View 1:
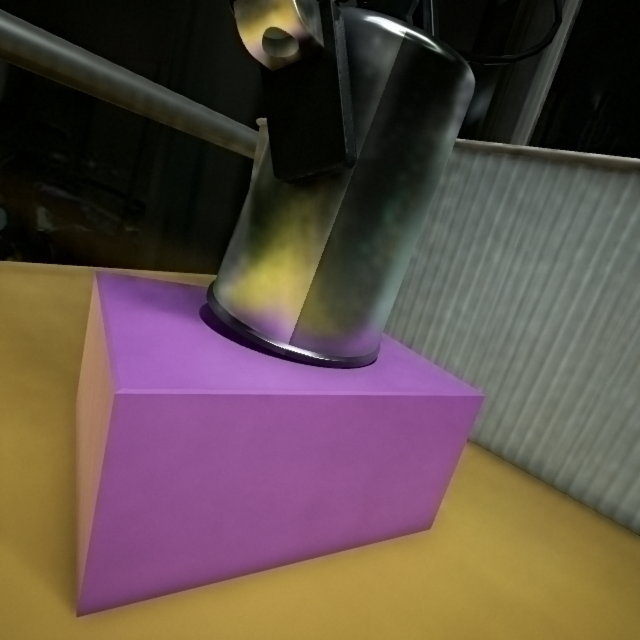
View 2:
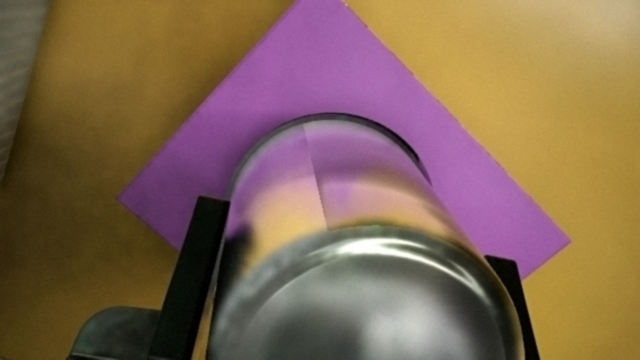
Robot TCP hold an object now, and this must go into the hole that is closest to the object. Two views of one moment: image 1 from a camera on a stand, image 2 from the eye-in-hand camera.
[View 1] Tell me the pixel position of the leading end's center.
(295, 317)

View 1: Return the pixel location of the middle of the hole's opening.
(291, 329)

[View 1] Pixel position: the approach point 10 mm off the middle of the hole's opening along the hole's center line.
(297, 304)

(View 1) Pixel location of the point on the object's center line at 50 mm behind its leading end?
(345, 185)

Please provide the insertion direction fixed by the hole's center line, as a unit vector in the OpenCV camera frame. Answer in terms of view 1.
[-0.27, 0.93, 0.24]

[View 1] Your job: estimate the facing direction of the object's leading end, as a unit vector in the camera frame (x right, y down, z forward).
[-0.35, 0.87, 0.34]

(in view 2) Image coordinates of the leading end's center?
(328, 218)

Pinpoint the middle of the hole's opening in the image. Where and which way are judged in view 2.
(331, 213)

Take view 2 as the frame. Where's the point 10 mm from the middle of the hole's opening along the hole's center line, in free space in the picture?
(331, 226)

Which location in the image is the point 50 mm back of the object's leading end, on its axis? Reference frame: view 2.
(344, 280)

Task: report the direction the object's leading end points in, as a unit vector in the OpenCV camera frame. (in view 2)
[-0.05, -0.22, 0.97]

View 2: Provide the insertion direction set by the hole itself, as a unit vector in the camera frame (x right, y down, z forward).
[0.03, -0.32, 0.95]

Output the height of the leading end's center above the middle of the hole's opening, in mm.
4.7 mm

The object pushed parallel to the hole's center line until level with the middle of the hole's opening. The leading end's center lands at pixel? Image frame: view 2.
(329, 212)

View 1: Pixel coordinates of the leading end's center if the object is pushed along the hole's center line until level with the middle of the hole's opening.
(292, 329)

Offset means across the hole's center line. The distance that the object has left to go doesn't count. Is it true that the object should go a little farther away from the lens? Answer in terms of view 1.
No

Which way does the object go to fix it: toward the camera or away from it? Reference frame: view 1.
Toward the camera, 0.7 mm.

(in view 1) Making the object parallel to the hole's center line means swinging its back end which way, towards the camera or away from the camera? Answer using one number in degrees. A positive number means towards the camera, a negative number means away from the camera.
-6

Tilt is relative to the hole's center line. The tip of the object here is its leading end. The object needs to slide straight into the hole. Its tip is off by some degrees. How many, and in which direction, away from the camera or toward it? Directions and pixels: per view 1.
6 degrees, away from the camera.

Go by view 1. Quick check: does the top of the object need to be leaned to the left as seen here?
Yes.

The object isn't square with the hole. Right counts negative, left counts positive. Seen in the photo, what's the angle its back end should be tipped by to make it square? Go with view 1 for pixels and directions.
5°

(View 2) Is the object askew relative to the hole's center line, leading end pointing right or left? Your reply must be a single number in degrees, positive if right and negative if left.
-5

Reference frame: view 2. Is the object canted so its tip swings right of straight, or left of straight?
Left
